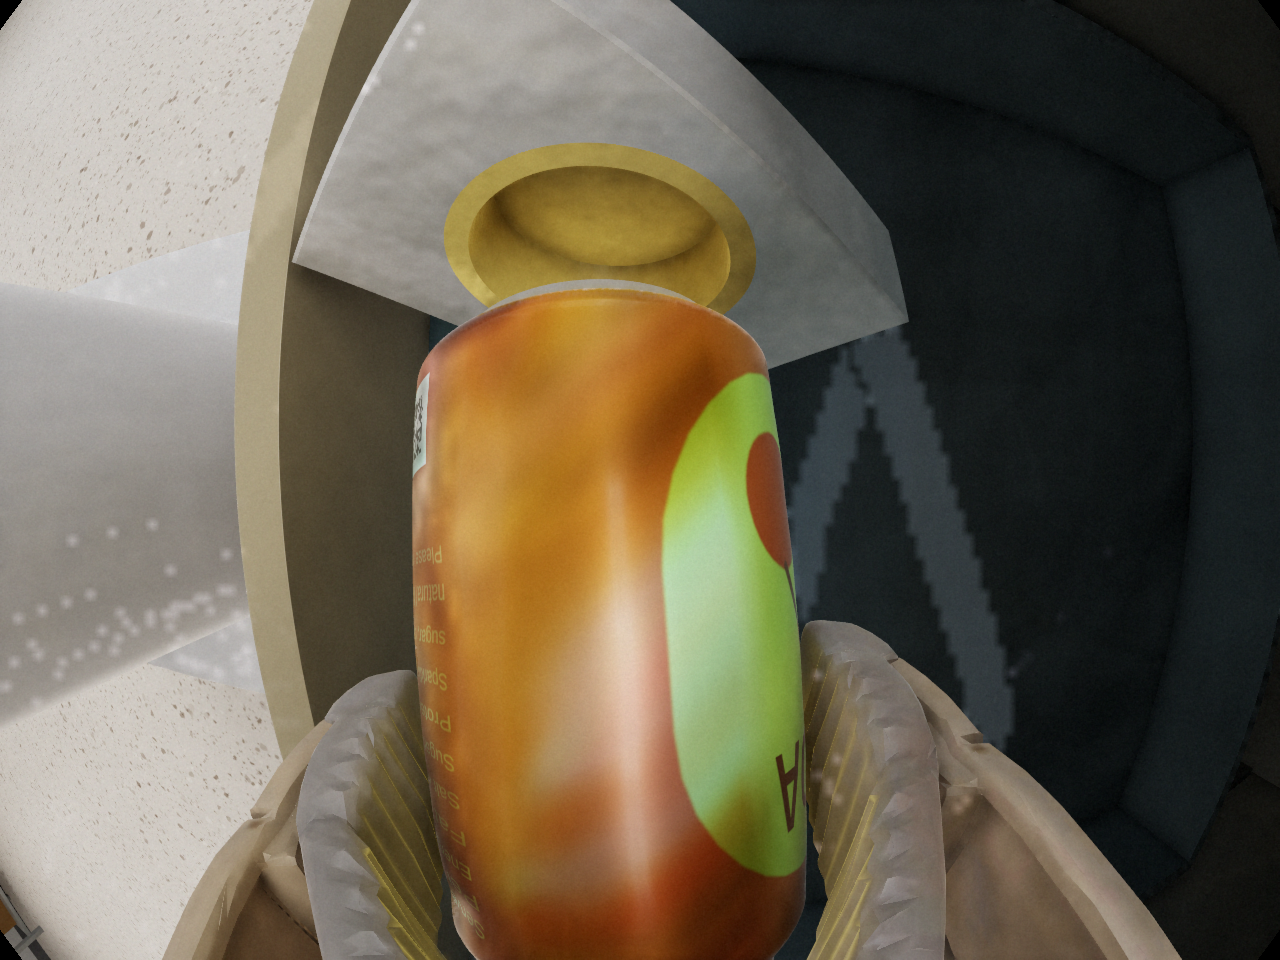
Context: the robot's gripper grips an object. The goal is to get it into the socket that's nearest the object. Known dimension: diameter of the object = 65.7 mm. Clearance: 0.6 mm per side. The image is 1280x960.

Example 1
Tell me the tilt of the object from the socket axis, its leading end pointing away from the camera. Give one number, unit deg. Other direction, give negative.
-3
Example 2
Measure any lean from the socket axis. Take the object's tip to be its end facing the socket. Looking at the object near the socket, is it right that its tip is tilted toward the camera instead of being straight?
Yes
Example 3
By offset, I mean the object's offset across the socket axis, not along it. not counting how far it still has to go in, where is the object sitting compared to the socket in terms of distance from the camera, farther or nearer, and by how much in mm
nearer, 17.4 mm
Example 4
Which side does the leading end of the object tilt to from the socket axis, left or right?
Left
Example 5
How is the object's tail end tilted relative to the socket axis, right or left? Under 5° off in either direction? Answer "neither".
Right
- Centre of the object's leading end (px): (591, 346)
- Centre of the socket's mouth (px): (597, 264)
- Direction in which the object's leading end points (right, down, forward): [-0.07, -0.97, 0.21]
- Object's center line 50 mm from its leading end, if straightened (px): (565, 608)
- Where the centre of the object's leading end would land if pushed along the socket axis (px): (607, 218)
